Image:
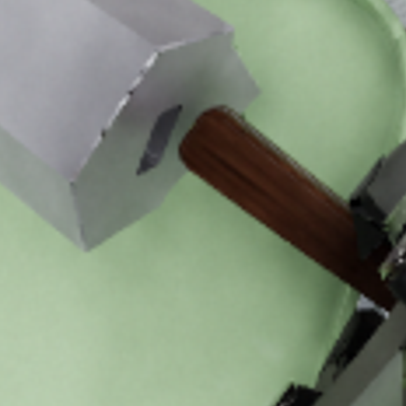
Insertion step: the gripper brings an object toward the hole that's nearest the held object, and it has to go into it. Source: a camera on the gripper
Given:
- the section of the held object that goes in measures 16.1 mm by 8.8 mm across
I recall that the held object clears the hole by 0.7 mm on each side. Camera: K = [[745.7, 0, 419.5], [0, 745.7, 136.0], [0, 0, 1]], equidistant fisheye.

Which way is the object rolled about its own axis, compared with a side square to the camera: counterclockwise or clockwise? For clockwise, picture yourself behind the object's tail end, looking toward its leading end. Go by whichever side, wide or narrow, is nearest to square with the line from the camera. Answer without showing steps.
counterclockwise
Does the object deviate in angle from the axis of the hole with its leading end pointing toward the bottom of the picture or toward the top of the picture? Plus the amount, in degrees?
3 degrees up
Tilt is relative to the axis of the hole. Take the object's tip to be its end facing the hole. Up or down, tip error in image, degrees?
Up 3°
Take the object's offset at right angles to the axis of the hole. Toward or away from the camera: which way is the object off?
Away from the camera
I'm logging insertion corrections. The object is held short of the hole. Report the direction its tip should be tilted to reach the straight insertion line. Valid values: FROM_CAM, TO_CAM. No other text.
FROM_CAM
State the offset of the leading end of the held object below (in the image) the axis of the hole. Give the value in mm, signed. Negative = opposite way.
-7.2
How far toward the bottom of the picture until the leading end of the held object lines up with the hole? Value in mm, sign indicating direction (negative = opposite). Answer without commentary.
7.2
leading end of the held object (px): [193, 126]
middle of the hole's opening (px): [158, 140]
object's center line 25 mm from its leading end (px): [279, 192]
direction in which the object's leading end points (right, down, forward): [-0.79, -0.61, -0.12]
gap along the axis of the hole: 3.4 mm
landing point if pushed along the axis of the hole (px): [182, 118]
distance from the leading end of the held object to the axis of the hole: 8.5 mm
